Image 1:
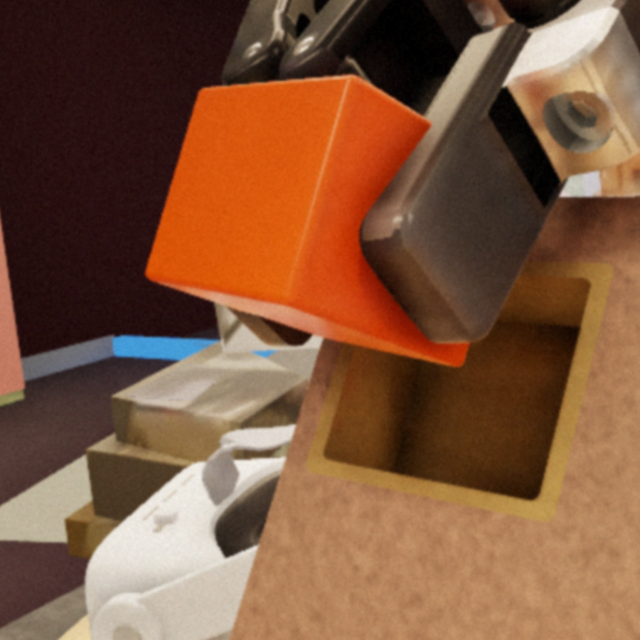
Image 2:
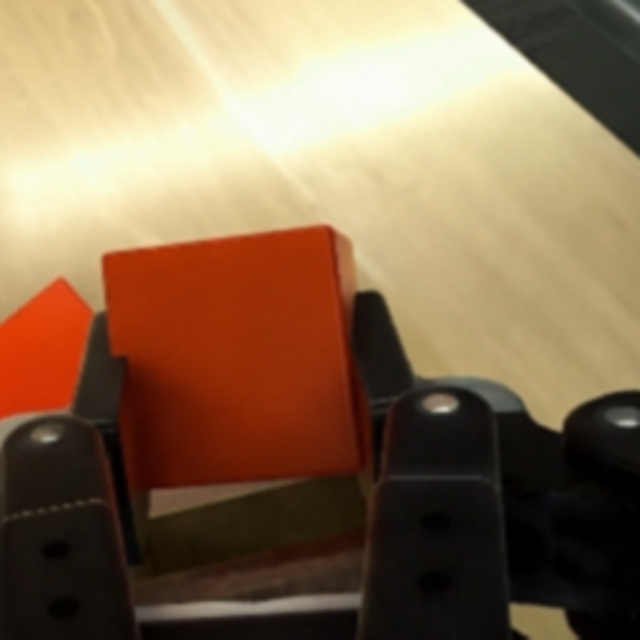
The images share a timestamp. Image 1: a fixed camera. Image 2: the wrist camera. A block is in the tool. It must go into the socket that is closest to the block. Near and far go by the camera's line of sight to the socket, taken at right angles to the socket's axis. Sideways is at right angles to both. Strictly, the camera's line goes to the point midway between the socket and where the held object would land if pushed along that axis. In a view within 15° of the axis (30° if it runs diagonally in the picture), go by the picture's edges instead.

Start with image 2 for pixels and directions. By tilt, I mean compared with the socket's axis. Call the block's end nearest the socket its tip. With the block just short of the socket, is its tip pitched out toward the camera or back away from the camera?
Out toward the camera
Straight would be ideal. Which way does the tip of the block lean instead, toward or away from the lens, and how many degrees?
Toward the lens, 7°
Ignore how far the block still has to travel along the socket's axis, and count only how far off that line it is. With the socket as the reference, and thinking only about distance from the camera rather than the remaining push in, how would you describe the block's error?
Closer to the camera than the target
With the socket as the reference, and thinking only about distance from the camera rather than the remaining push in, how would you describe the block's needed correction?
Further from the camera
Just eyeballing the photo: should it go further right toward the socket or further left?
It should go further left.
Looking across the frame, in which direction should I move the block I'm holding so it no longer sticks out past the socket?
To the left.
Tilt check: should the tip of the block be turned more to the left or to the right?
right
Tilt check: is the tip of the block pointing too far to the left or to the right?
left
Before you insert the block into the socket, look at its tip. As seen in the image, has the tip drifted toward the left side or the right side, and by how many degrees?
The left side, 9 degrees
